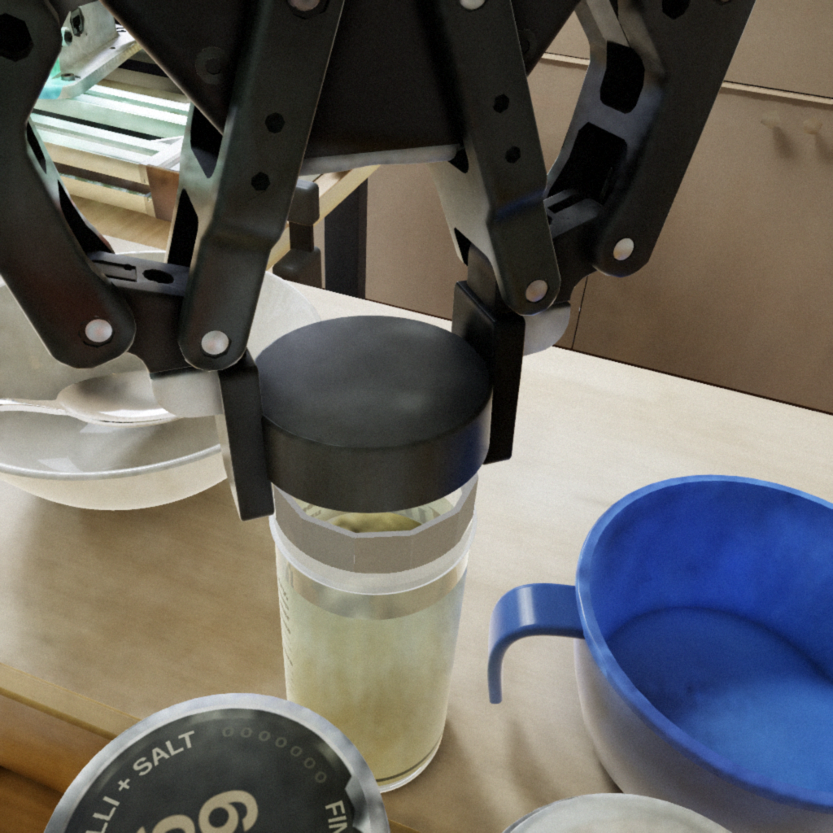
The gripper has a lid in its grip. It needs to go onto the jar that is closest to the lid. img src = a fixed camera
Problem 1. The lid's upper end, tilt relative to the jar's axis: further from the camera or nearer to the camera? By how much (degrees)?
4° further
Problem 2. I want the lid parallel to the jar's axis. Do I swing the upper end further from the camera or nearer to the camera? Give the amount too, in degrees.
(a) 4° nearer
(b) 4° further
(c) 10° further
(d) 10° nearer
a
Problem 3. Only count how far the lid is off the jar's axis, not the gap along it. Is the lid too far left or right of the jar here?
left
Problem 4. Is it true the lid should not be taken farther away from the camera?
Yes
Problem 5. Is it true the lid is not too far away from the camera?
No
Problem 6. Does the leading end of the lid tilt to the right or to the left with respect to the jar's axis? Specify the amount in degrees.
2° right
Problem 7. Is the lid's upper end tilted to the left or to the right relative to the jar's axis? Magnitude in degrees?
2° left
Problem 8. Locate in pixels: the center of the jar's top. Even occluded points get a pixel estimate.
(375, 462)
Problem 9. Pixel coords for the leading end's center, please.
(371, 433)
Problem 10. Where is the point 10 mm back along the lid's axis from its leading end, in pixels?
(370, 395)
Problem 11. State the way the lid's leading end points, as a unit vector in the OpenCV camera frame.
[-0.02, 0.82, 0.58]
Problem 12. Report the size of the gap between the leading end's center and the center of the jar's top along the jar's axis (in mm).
6.9
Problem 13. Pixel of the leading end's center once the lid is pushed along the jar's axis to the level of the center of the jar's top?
(370, 457)
